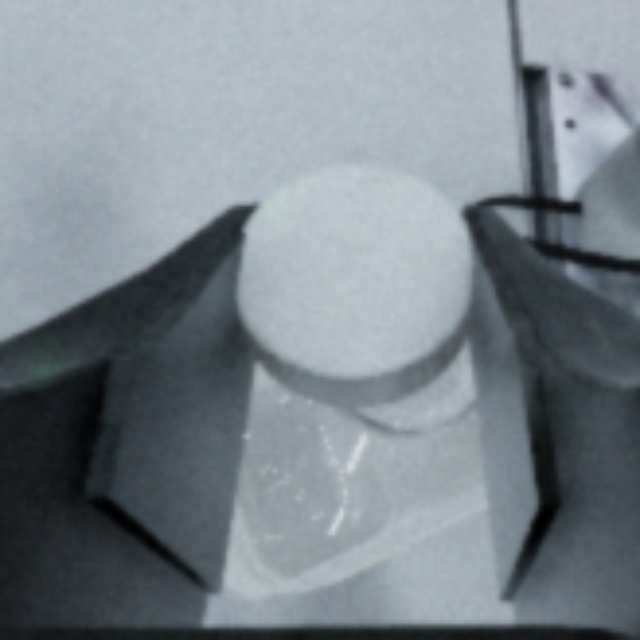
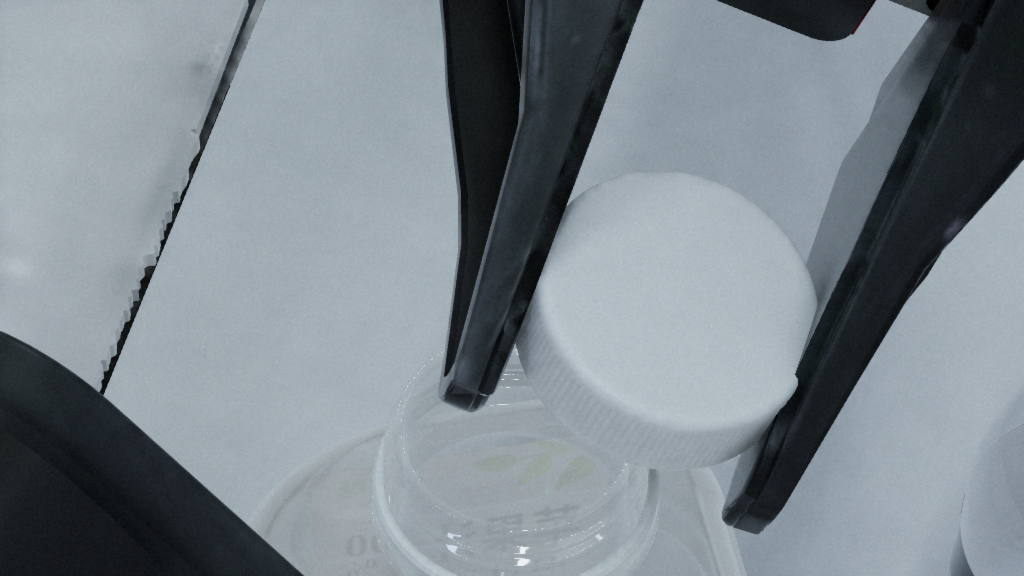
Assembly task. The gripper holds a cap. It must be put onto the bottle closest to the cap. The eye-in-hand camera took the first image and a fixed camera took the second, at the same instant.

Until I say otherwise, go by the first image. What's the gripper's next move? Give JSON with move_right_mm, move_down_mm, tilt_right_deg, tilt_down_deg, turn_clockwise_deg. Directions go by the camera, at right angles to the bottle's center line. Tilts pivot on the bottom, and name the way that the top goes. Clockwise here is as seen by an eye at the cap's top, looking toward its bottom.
{"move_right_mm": 17.4, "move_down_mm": -4.1, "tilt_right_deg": 15, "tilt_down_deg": 6, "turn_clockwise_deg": 0}
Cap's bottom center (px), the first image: (357, 296)
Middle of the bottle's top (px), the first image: (421, 321)
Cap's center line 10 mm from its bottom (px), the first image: (354, 268)
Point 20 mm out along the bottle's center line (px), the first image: (453, 285)
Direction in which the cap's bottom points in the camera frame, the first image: [0.02, 0.52, 0.86]
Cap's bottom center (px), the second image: (654, 338)
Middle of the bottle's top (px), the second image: (517, 428)
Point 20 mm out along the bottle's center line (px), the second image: (520, 340)
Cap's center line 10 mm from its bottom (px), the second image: (676, 303)
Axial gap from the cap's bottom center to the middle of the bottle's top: 21 mm
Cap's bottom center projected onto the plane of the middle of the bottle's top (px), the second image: (646, 431)
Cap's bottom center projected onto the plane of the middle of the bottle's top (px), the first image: (334, 334)
